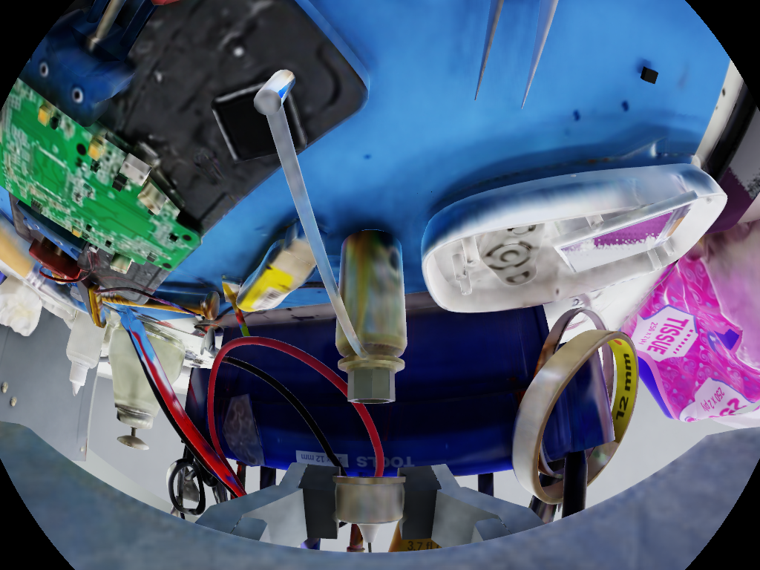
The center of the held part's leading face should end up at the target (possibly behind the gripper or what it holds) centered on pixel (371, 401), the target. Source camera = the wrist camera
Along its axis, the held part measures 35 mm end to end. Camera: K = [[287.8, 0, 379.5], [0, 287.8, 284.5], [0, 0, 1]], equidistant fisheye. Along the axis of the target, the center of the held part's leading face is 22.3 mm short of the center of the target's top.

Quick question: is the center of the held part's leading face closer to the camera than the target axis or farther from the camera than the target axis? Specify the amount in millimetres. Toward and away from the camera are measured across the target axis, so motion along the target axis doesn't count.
Can't tell exactly from this view: probably between 8.0 mm closer and 3.0 mm farther. I'd look again from closer, or from another side.

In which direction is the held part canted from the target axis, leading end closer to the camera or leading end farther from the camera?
Farther
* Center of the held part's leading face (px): (369, 477)
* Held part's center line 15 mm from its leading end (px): (369, 528)
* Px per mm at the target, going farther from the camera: 0.4
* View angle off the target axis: 83°
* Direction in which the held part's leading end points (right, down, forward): [-0.01, -0.80, 0.60]
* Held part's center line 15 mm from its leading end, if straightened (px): (369, 526)
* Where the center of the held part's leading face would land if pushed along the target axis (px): (368, 400)
